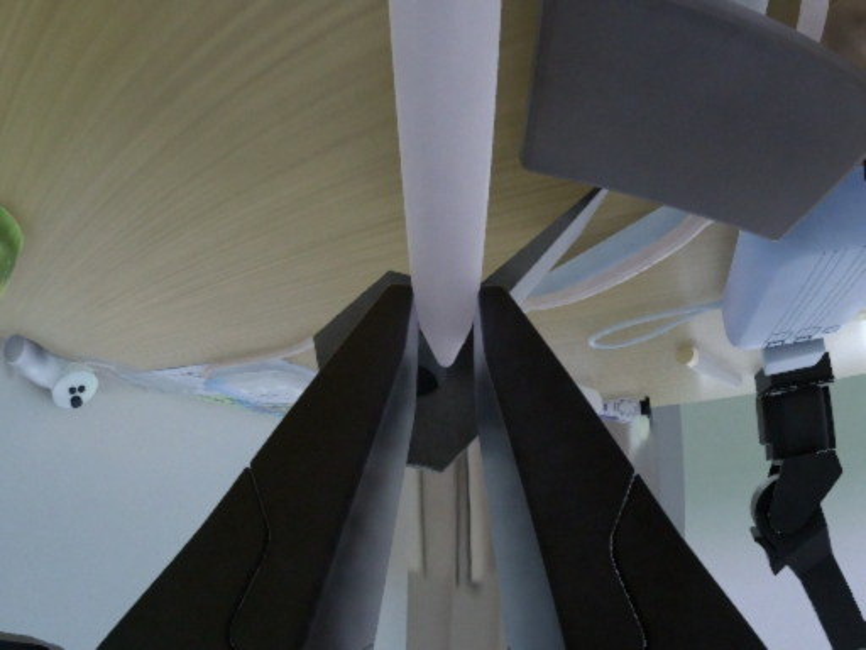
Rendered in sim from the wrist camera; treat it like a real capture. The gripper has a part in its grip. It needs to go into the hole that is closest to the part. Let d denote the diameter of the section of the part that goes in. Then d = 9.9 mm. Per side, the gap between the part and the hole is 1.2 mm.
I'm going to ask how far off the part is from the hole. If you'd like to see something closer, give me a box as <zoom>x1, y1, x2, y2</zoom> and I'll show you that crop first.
<zoom>350, 240, 540, 430</zoom>
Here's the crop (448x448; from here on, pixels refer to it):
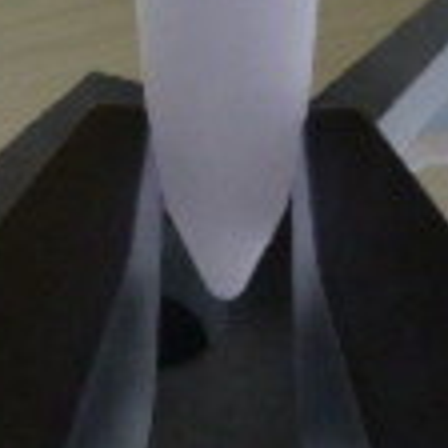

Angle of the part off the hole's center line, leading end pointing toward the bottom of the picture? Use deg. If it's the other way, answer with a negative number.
16

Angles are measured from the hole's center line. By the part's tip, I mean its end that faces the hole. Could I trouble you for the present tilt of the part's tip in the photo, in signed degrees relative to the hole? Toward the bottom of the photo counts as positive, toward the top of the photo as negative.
+16°

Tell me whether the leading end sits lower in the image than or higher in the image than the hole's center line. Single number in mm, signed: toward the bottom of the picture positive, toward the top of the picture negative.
-0.5

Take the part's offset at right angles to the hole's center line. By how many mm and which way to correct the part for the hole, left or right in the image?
5.7 mm left

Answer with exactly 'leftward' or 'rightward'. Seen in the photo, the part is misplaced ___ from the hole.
rightward

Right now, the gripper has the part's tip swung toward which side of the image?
Right

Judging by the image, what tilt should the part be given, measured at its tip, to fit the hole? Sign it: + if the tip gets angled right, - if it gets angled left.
-4°
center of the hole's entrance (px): (152, 294)
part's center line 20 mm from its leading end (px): (227, 116)
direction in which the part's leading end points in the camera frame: [0.02, 0.58, 0.81]

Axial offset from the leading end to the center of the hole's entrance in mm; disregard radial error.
Can't tell exactly when looking along the axis: about 0 to 9 mm. A side view would help.
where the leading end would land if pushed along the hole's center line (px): (223, 289)
